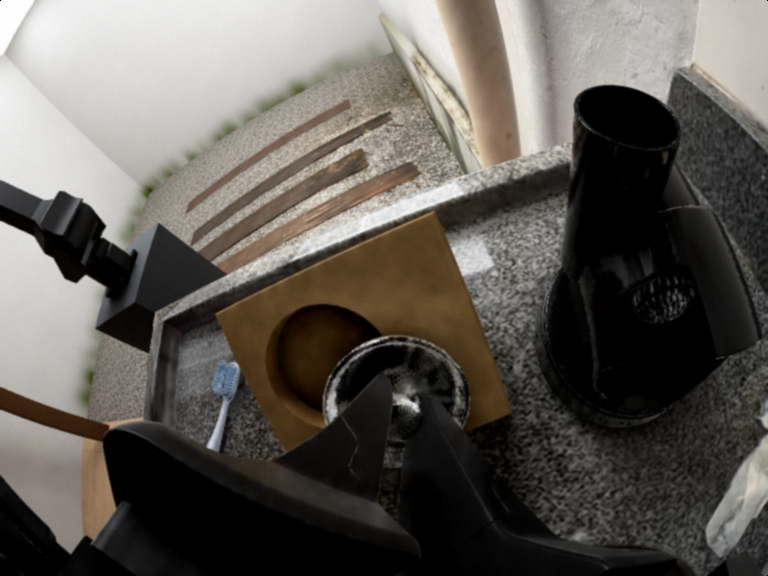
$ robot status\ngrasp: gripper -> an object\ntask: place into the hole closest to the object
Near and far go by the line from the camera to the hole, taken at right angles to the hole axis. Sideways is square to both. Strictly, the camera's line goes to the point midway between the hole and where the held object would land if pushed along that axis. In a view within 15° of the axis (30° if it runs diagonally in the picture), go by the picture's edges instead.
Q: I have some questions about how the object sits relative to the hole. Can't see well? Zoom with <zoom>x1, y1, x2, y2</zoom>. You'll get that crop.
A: <zoom>220, 140, 640, 560</zoom>
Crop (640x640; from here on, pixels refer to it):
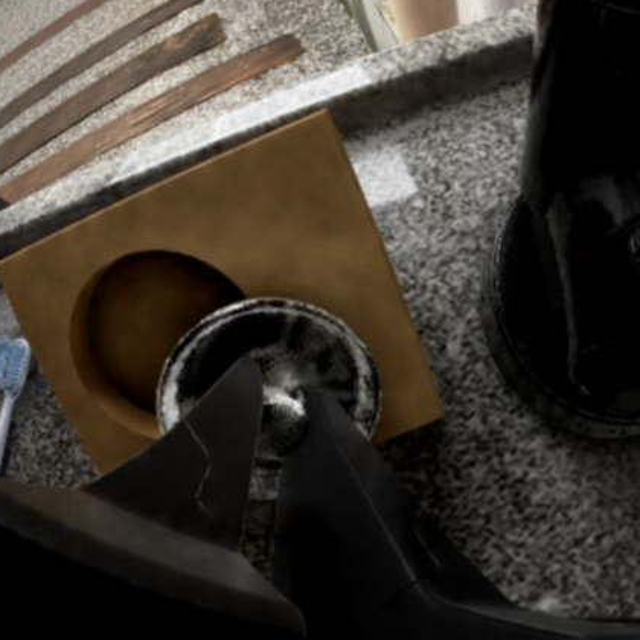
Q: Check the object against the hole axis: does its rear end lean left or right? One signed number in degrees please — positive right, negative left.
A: 8.3
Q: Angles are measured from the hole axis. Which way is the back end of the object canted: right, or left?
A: It's canted right.
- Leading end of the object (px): x=267, y=393
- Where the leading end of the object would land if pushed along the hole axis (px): x=269, y=383
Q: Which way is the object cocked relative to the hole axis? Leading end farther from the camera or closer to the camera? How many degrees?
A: Farther, 5.3 degrees
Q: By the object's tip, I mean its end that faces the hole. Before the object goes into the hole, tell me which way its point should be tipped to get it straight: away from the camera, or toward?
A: Toward
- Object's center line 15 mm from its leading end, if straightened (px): x=260, y=428
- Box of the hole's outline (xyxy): [69, 250, 267, 441]
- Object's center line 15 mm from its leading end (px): x=274, y=427
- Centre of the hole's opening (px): x=162, y=352
